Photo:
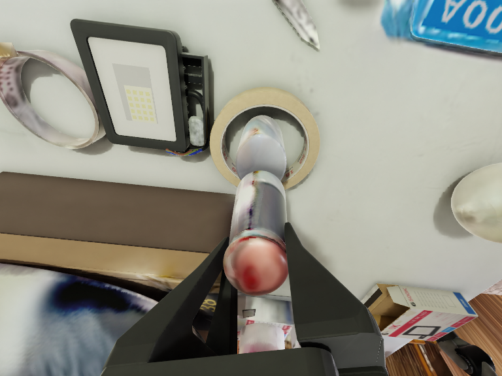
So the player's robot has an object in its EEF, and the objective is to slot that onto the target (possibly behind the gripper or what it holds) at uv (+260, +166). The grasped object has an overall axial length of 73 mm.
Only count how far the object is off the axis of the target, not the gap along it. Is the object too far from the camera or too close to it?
Too far from the camera, by 26.1 mm.

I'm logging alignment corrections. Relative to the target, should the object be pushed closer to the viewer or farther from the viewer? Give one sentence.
It should be pushed closer to the viewer.

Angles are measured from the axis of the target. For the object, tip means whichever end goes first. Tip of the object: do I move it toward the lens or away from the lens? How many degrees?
Toward the lens, 4°

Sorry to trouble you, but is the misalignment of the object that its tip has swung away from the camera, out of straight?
Yes

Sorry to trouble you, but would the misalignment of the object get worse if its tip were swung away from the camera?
Yes
